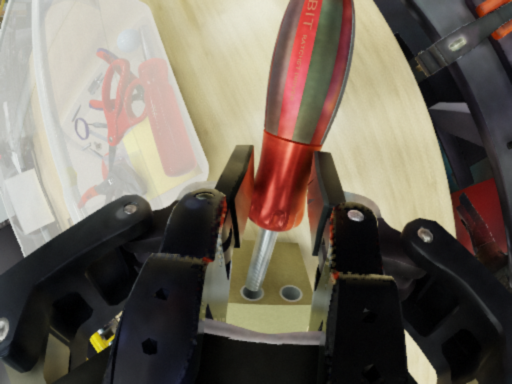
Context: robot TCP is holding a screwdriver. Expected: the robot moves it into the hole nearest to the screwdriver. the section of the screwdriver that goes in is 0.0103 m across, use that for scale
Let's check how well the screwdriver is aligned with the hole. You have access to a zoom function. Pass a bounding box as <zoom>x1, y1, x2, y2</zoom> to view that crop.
<zoom>200, 230, 300, 330</zoom>
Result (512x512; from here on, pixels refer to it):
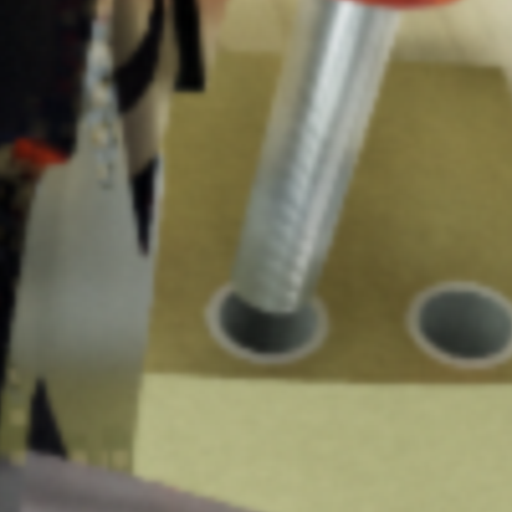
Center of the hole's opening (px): (267, 318)
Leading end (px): (272, 284)
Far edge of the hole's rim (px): (272, 284)
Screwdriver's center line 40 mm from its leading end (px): (346, 21)
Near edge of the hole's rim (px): (263, 354)
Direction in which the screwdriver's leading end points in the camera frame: [-0.19, 0.88, 0.43]
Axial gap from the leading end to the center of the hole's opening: 7.7 mm
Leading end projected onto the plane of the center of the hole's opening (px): (266, 327)
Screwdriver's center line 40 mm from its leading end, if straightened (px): (307, 5)
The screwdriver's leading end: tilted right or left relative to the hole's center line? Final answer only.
Left
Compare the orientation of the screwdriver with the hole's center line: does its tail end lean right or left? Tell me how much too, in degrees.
Right, 6°
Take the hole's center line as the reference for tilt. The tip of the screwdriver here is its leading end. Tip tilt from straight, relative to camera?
3° away from the camera.
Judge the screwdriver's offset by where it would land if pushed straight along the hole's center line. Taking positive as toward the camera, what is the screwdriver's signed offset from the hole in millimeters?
+1.6 mm
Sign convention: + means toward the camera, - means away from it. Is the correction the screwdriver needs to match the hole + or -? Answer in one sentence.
The correction is -.
